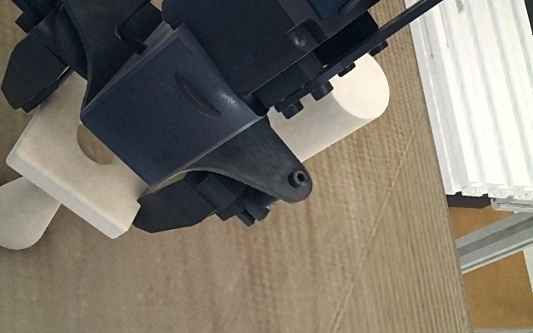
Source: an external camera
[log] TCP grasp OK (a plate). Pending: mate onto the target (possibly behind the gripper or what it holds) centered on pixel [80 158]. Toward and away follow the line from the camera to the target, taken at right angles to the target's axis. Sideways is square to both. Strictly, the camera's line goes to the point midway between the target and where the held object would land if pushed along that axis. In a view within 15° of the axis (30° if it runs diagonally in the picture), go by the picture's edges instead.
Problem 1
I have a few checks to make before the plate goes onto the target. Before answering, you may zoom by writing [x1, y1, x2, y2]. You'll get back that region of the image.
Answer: [0, 40, 240, 280]
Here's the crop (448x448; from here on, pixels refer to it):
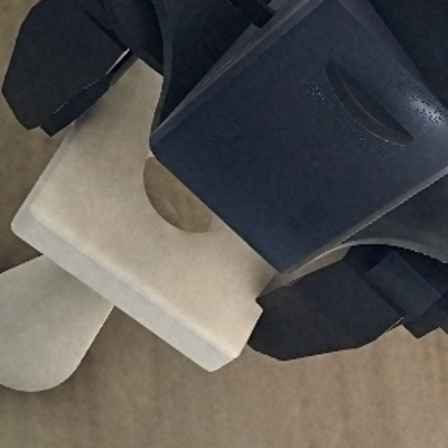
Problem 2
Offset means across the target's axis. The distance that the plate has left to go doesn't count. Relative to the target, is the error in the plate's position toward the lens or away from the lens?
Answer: Away from the lens
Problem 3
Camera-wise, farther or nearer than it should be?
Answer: Farther
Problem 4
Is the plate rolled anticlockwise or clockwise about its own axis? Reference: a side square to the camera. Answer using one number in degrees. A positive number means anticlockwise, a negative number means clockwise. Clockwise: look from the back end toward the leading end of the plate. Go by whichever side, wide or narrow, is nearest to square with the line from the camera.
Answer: 18
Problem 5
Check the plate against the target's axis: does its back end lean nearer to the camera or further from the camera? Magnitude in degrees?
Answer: Further, 1°
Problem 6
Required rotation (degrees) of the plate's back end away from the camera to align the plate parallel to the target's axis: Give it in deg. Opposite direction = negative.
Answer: -1
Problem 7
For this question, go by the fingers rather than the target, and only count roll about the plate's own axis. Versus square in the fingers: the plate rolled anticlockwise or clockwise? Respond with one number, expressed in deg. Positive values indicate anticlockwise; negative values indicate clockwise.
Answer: 9
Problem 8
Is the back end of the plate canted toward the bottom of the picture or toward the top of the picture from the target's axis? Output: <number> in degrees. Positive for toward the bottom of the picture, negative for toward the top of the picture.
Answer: 1
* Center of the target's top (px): (150, 222)
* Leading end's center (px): (167, 206)
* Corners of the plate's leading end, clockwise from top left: (125, 41), (314, 183), (211, 377), (2, 232)
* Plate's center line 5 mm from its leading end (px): (179, 196)
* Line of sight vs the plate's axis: 34°
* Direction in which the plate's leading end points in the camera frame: [-0.56, 0.34, 0.76]
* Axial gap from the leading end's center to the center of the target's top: 1 mm
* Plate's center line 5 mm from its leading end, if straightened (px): (179, 196)
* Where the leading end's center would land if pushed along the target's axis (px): (165, 208)
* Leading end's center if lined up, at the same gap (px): (152, 220)
